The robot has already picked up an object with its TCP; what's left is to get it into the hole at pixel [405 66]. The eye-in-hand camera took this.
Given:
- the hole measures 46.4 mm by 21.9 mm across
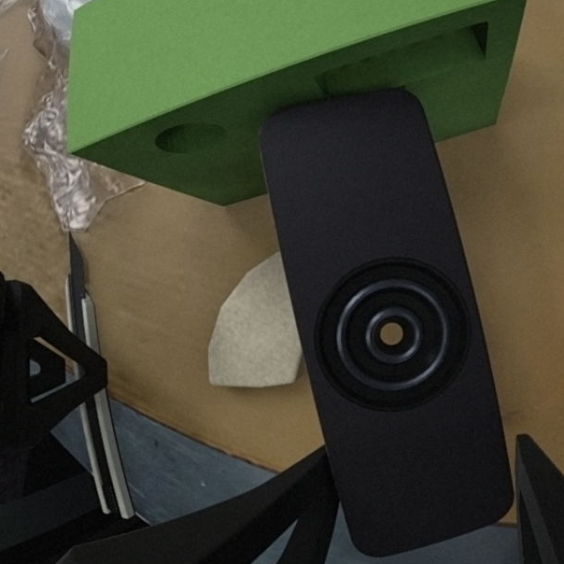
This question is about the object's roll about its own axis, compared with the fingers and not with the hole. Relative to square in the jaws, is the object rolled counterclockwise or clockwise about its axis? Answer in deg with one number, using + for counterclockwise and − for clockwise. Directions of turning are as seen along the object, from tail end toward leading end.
-19
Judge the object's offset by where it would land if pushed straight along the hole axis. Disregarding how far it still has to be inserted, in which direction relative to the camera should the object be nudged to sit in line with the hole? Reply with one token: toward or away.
toward
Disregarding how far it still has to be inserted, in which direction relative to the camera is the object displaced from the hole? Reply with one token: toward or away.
away
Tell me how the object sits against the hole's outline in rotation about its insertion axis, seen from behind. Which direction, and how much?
Clockwise, 16 degrees
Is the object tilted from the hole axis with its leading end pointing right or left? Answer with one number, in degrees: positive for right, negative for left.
1
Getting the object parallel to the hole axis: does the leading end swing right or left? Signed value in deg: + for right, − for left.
-1
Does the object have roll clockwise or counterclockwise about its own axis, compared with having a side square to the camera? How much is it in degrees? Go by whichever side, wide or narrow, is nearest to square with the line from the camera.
Clockwise, 7 degrees
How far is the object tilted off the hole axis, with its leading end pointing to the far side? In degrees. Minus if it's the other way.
-2
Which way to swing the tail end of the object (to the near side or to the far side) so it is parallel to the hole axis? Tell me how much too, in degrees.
Near side, 2 degrees
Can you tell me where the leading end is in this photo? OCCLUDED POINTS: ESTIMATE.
(334, 109)
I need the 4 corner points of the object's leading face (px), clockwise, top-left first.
(265, 108), (403, 81), (392, 110), (272, 134)
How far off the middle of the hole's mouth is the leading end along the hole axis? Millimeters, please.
2.0 mm
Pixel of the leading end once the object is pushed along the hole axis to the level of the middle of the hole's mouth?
(333, 103)
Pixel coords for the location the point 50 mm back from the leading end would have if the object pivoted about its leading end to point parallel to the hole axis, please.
(379, 285)
